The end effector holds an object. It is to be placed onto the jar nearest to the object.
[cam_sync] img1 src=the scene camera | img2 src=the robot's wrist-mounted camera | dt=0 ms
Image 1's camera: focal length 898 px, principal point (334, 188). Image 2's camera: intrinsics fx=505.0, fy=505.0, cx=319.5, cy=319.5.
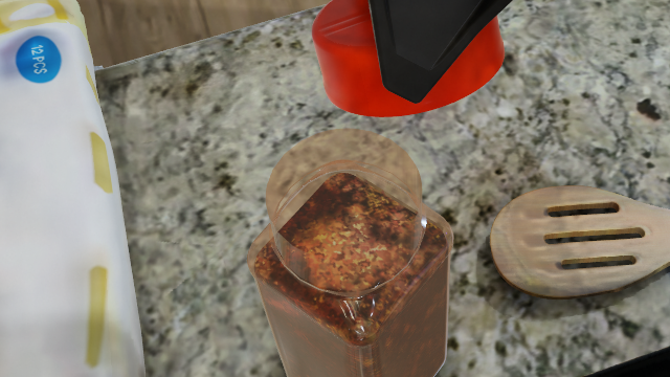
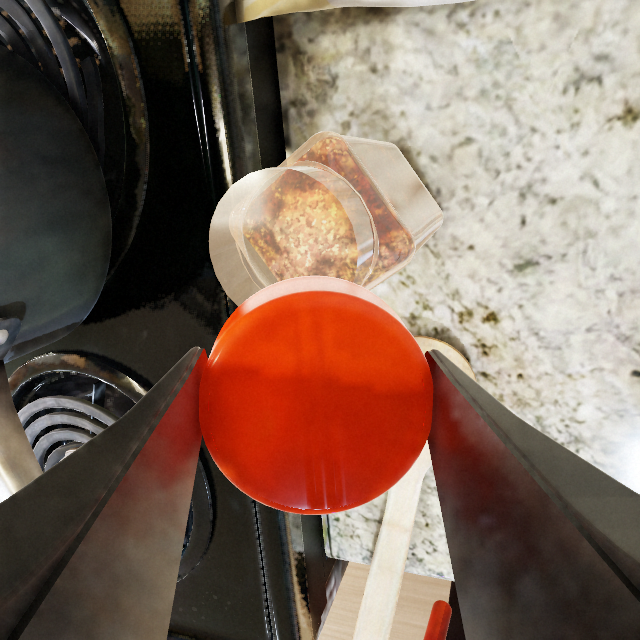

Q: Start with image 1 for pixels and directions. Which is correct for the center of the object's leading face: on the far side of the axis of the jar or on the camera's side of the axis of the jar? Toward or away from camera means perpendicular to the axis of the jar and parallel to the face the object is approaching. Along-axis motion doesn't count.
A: Far side
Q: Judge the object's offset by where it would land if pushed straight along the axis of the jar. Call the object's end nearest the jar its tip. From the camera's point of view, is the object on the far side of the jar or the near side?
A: The far side
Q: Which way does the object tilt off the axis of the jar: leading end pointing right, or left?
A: Right
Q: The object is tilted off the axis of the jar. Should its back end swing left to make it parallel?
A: No
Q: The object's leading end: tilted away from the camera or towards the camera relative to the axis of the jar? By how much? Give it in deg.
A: 22 deg towards
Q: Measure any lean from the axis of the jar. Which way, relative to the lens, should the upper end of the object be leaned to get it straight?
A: Toward the lens
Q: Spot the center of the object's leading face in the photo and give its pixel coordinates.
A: (413, 68)
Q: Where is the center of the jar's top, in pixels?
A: (343, 190)
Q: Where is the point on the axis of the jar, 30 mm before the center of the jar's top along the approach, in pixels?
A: (336, 135)
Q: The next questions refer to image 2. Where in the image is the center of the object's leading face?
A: (313, 379)
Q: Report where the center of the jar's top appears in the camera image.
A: (279, 251)
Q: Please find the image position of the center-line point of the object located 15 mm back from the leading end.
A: (316, 399)
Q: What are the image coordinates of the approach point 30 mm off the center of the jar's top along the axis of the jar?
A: (232, 270)
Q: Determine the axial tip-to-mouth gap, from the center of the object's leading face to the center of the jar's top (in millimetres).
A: 26.3
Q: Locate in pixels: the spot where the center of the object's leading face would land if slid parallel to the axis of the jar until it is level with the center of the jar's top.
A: (342, 347)
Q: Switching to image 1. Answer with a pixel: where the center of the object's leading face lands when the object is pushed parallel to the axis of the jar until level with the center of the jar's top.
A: (413, 119)
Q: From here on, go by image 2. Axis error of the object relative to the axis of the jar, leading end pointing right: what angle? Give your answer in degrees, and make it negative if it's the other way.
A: -23
